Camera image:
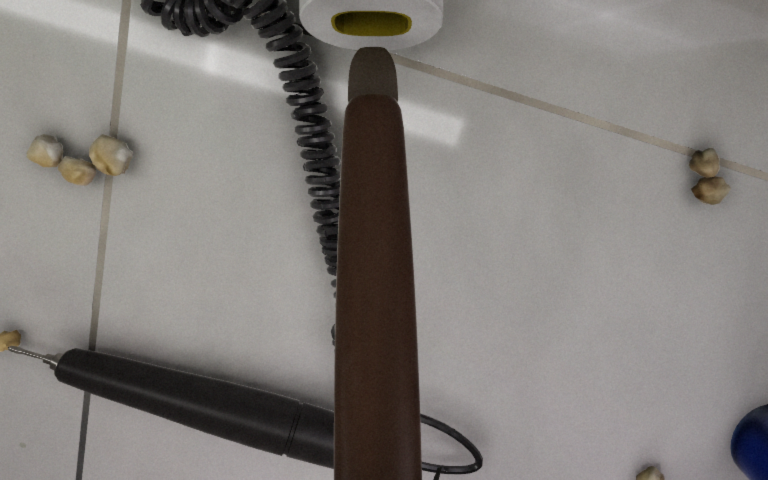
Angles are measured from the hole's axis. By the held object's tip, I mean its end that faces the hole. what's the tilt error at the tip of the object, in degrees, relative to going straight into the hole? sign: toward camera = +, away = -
-27°
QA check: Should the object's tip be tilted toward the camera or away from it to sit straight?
The tip should be tilted 27° toward the camera.
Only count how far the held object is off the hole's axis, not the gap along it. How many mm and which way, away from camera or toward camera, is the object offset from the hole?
4.1 mm away from the camera.
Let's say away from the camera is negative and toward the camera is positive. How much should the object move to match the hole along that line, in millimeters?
+4.1 mm
